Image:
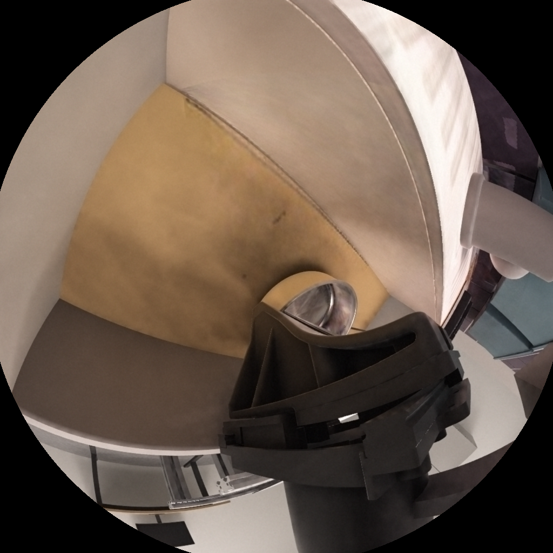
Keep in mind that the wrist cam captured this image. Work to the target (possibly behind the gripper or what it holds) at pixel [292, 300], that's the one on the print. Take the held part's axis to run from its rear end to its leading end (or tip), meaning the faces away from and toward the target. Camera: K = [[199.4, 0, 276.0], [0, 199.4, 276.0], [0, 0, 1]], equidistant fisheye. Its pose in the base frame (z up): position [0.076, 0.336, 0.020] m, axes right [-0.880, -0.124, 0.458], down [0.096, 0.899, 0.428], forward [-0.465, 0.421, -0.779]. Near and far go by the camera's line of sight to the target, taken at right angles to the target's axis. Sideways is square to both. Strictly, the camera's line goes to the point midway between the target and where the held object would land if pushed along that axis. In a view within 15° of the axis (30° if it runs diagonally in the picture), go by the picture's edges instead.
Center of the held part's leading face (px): (295, 314)
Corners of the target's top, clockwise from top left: (162, 81), (390, 293), (332, 369), (58, 299)
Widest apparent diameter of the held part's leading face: 93 px
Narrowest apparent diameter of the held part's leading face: 61 px
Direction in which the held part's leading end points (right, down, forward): [-0.47, -0.40, 0.79]
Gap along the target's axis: 2 mm
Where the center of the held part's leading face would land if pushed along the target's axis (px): (293, 313)

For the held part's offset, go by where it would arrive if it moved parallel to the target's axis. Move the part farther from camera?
No

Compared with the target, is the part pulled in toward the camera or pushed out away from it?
Pushed out

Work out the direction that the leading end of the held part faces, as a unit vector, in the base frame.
[0.01, 0.03, -1.00]

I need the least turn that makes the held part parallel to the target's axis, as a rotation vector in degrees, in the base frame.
[-1, 0, 0]

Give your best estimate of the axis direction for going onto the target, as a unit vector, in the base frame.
[0.00, 0.00, -1.00]

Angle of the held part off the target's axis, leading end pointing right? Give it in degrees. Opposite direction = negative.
-1
